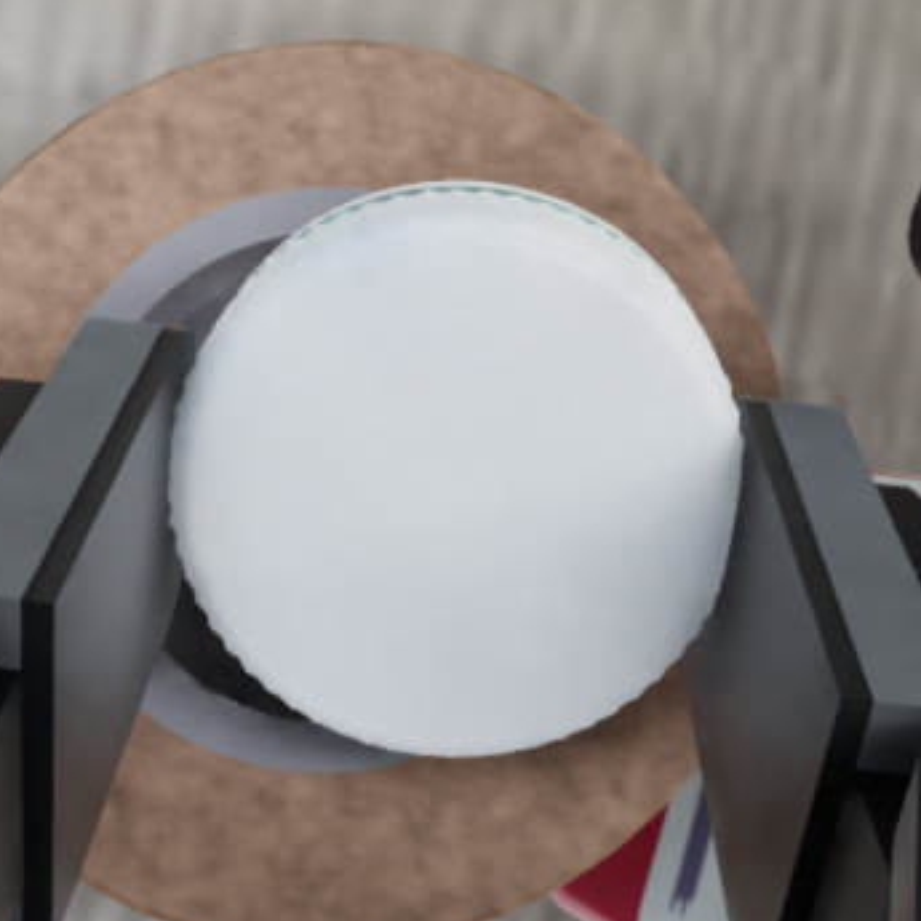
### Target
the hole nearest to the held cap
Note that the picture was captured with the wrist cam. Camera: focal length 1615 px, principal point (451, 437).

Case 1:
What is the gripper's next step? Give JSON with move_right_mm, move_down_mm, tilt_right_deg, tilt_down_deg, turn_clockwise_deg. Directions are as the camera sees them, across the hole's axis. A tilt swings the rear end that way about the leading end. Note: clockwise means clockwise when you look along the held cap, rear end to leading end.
{"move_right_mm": -10.3, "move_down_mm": -0.3, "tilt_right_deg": 1, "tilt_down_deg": -29, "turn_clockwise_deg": 0}
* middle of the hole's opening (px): (330, 468)
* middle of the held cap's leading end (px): (459, 443)
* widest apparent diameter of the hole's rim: 500 px
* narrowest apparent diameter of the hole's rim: 484 px
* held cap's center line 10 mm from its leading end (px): (457, 489)
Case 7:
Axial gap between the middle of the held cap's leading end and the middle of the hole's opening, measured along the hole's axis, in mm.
Unclear from nearly end-on: roughly 3 to 17 mm. A look from the side would settle it.
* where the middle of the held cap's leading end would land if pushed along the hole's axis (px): (459, 472)
